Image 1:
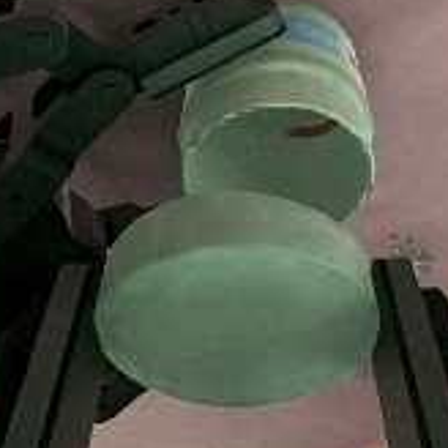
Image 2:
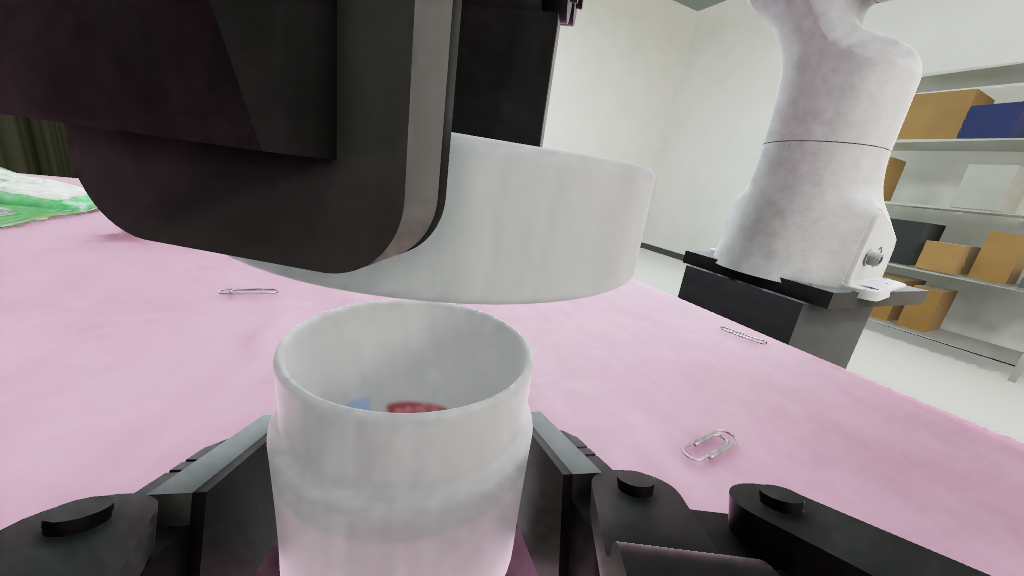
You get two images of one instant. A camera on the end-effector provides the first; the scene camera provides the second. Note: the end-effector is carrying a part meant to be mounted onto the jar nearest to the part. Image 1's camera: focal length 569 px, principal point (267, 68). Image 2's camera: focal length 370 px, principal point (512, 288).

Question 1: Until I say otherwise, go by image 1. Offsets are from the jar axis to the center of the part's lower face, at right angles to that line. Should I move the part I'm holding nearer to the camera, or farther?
I should move it nearer.
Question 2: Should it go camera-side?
Yes.
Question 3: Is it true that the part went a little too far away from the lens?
Yes
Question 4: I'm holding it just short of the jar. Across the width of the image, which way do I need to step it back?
To the right.
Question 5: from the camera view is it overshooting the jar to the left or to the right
to the left
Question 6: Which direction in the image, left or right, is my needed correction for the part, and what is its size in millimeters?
Right, 8.5 mm
